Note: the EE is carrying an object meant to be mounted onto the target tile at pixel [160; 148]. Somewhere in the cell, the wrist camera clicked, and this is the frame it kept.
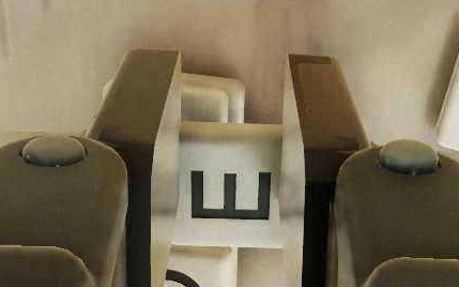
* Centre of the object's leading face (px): (232, 179)
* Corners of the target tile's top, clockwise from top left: (99, 82), (222, 97), (219, 211), (104, 194)
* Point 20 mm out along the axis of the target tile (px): (112, 209)
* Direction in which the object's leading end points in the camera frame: [-0.02, -0.51, 0.86]
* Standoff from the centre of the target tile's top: 5.8 mm
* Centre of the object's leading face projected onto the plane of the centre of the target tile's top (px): (242, 162)

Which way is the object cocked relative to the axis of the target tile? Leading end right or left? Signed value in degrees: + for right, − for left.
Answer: -11.8

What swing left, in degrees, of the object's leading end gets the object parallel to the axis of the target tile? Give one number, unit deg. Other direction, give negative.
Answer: -11.8

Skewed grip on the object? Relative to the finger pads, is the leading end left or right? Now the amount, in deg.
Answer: Right, 0.8°

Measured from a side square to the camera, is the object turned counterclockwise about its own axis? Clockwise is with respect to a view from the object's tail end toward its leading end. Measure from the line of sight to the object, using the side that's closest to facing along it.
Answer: Yes

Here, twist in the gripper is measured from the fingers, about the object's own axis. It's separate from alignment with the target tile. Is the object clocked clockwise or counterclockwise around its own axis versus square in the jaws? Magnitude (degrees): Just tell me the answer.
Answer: Counterclockwise, 0.9°

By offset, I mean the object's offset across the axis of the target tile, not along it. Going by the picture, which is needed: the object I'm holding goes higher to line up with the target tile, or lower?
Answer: higher

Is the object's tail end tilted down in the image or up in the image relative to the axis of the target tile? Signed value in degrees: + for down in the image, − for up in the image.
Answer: 5.6

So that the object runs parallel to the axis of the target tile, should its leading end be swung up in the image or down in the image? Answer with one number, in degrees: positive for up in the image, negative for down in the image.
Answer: -5.6
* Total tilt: 13.1°
